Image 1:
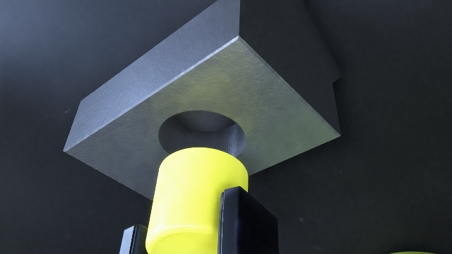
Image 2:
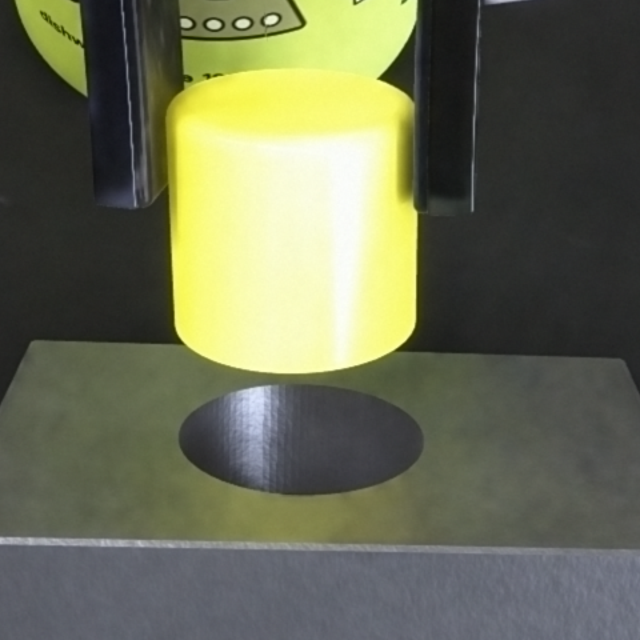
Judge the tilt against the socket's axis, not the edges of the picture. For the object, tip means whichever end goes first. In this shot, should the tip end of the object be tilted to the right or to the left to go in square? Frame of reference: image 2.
It should be tilted to the left.
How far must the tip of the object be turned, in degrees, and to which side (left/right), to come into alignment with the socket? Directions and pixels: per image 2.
2 degrees, left
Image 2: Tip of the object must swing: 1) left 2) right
1
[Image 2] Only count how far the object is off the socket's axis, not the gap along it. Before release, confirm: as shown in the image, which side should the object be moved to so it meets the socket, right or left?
Right
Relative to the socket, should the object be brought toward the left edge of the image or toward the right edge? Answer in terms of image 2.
It should be brought toward the right edge.
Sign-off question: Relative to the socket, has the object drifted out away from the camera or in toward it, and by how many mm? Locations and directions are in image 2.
Out away from the camera, 1.3 mm
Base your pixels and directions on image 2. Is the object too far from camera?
Yes
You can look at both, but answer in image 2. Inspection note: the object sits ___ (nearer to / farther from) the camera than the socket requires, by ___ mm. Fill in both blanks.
Farther from, 1.3 mm
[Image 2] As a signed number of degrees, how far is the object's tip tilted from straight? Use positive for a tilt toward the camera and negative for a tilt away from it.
-3°
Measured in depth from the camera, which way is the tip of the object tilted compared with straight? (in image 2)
Away from the camera
